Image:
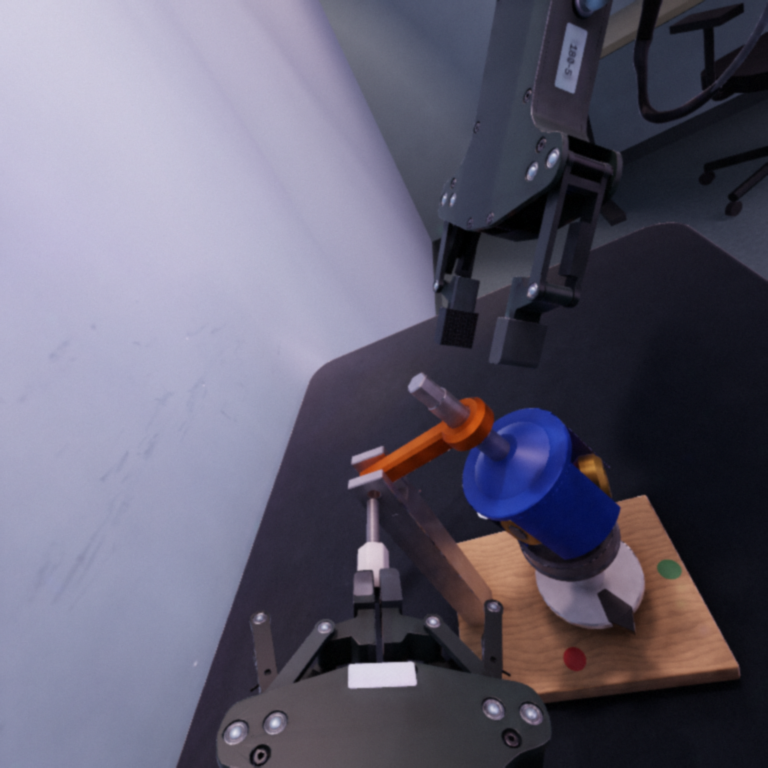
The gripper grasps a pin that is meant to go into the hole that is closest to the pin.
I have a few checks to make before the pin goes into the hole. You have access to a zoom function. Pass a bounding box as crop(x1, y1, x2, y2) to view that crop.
crop(320, 460, 420, 560)
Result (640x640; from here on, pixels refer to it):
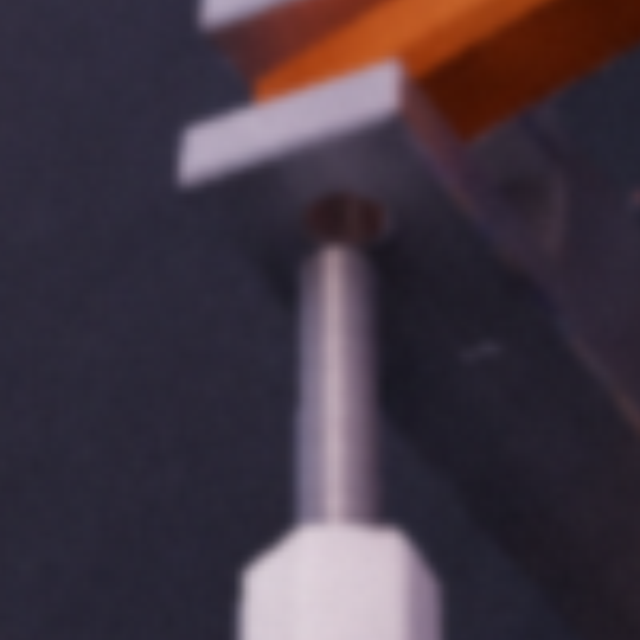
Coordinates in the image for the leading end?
(337, 263)
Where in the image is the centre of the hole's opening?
(345, 221)
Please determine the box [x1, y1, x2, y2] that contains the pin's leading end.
[300, 239, 374, 288]
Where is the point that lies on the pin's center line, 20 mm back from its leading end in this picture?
(339, 477)
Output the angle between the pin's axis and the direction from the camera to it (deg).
50.5
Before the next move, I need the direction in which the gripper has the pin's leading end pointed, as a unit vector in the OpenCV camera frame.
[-0.03, -0.58, 0.81]
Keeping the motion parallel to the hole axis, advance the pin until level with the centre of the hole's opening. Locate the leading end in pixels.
(338, 250)
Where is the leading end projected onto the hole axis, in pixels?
(344, 234)
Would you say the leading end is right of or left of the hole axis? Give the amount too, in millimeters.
0.3 mm left
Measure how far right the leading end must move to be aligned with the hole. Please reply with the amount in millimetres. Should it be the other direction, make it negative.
0.3
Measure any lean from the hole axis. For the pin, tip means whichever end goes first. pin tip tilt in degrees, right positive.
-4.3
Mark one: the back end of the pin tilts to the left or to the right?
right
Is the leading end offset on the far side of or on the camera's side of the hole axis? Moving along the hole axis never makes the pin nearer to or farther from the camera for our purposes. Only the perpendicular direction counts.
Far side
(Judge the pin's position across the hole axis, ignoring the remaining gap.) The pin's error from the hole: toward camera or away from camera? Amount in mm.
Away from camera, 3.7 mm.
